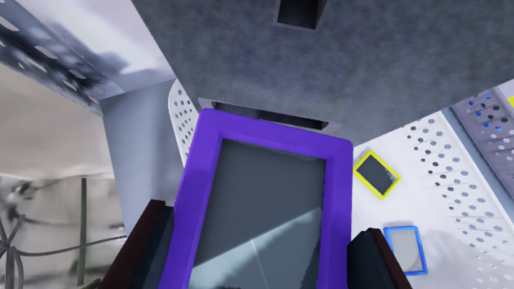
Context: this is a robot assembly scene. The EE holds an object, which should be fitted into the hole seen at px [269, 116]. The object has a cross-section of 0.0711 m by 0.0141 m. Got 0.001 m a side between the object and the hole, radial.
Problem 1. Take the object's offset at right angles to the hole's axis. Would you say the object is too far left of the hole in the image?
No

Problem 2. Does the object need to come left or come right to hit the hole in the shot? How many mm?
Left, 6 mm

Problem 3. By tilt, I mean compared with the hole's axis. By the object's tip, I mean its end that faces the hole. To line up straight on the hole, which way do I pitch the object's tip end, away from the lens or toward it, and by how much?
Toward the lens, 3°

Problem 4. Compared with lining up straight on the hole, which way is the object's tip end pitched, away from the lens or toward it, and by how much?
Away from the lens, 3°

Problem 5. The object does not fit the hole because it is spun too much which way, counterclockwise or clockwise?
clockwise

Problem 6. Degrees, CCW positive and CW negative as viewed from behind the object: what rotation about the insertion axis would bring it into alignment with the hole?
7°

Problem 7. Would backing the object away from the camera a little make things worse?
No

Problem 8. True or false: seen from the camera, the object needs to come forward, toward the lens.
False

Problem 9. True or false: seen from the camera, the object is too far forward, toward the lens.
True
